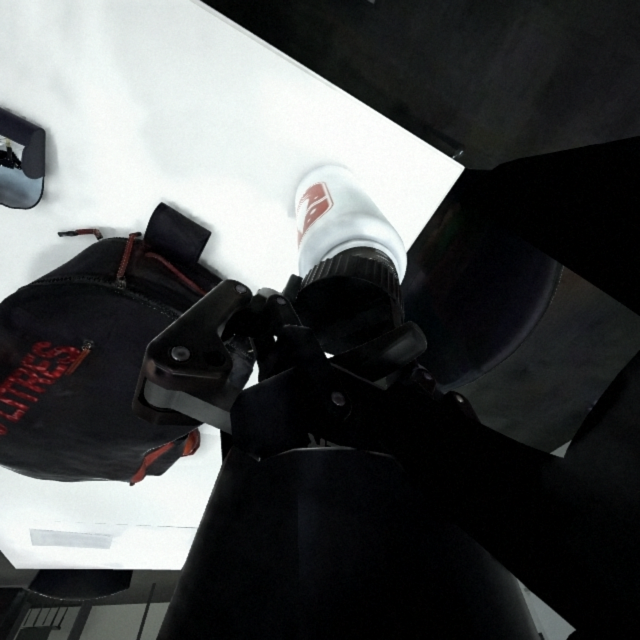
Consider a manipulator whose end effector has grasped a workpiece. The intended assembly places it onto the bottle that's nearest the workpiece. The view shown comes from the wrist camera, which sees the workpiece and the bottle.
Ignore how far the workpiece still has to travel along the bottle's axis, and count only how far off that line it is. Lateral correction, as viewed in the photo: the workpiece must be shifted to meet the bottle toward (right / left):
Right

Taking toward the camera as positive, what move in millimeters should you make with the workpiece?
-9.4 mm

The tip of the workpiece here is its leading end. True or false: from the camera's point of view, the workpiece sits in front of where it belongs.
True

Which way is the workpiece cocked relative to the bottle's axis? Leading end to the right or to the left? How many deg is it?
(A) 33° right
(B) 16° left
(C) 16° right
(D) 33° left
C
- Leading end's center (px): (350, 299)
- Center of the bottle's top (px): (361, 293)
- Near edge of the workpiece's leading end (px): (335, 255)
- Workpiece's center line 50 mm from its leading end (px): (339, 356)
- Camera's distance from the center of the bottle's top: 20.7 cm
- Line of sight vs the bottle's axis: 36°
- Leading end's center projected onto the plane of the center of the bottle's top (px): (346, 287)
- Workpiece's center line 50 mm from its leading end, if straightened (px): (365, 352)
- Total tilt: 16°
